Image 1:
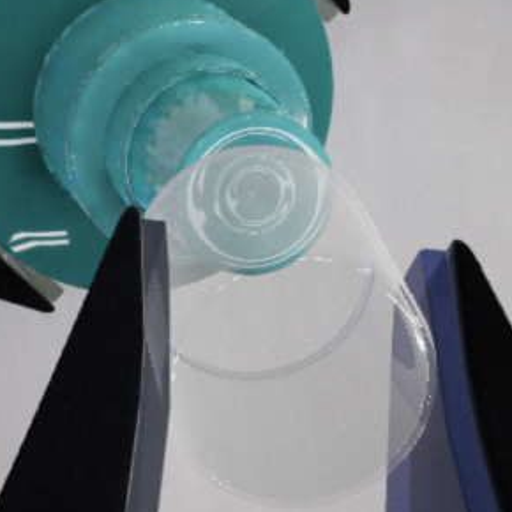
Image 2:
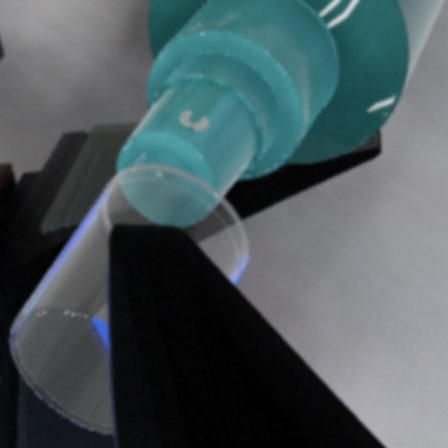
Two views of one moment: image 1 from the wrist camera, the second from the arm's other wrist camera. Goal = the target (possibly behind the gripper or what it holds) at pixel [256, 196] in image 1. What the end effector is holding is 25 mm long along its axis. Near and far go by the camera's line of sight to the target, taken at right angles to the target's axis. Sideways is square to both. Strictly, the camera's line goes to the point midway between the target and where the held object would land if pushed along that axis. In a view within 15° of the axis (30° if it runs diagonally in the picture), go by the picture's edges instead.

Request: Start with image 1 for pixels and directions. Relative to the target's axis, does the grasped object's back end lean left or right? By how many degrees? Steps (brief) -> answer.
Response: Leading end at (254, 263)
20 mm back along its center line: (290, 356)
If it were straight, that would be at (328, 342)
The difference has a component of 37.4 px left
At about 13.43 px/mm, that's 37.4 / 13.43 = 2.8 mm
Its back end leans asin(2.8 / 20) = 8° that way, so its leading end points right
=> left, 8 degrees
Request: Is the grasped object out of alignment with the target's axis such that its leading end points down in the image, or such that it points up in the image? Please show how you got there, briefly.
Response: Leading end at (254, 263)
20 mm back along its center line: (290, 356)
If it were straight, that would be at (328, 342)
The difference has a component of 12.2 px down in the image
At about 13.37 px/mm, that's 12.2 / 13.37 = 0.9 mm
Its back end leans asin(0.9 / 20) = 3° that way, so its leading end points up in the image
=> up
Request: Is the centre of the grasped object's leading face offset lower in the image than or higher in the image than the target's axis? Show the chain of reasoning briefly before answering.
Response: Leading end at (254, 263), target at (256, 196)
Gap along the axis ≈ 4.4 mm
Pushed straight on, it lands at (241, 249)
Its miss has a component of 52.1 px down in the image
Scale that way ≈ 11.28 px/mm
Offset = 52.1 / 11.28 = 4.6 mm
=> lower
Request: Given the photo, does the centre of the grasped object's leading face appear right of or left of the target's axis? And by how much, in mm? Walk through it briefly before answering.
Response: Leading end at (254, 263), target at (256, 196)
Gap along the axis ≈ 4.4 mm
Pushed straight on, it lands at (241, 249)
Its miss has a component of 15.3 px left
Scale that way ≈ 11.27 px/mm
Offset = 15.3 / 11.27 = 1.4 mm
=> left, 1.4 mm
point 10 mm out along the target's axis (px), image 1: (289, 226)
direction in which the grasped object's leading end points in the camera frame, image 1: [-0.11, -0.22, 0.97]
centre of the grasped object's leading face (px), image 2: (174, 228)
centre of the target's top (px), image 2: (164, 182)
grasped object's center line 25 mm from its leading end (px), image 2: (82, 374)
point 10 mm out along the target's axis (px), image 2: (133, 222)
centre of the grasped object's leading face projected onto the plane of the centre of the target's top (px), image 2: (186, 210)
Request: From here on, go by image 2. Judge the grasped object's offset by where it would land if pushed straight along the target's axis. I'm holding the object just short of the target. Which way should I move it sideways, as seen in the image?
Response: Left.
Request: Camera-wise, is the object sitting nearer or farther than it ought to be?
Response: farther
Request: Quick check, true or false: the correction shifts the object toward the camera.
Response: True
